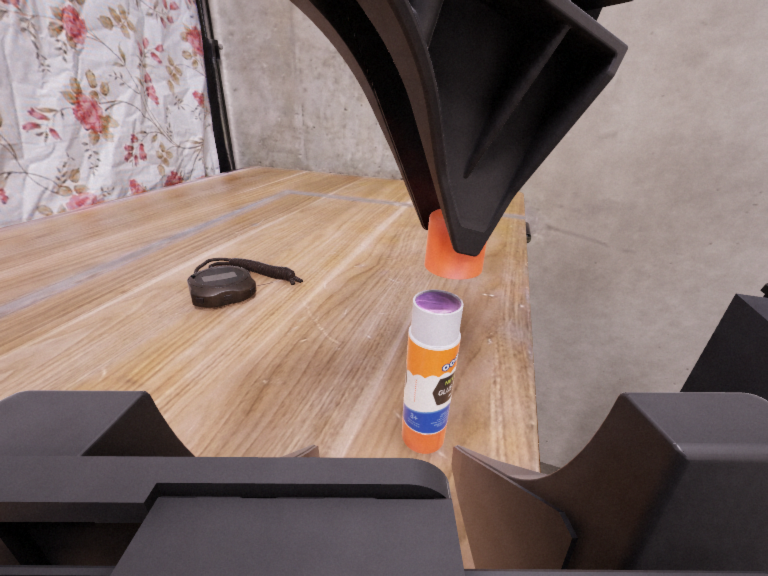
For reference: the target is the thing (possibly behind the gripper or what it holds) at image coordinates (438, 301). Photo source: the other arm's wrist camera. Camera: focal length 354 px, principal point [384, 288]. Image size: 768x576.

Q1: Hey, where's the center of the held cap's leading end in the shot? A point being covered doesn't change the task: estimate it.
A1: [453, 266]

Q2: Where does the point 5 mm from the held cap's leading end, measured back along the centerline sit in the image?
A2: [454, 256]

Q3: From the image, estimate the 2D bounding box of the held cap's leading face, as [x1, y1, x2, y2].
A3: [424, 254, 482, 279]

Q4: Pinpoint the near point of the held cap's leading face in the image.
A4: [451, 279]

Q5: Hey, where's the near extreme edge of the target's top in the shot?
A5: [436, 314]

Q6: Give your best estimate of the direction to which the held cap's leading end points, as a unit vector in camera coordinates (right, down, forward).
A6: [-0.03, 0.87, 0.49]

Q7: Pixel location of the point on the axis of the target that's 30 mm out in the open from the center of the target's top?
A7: [444, 243]

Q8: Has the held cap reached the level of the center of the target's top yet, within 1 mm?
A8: No

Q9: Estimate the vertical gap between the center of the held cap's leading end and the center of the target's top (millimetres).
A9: 18

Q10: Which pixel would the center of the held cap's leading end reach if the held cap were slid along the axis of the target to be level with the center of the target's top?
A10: [448, 298]
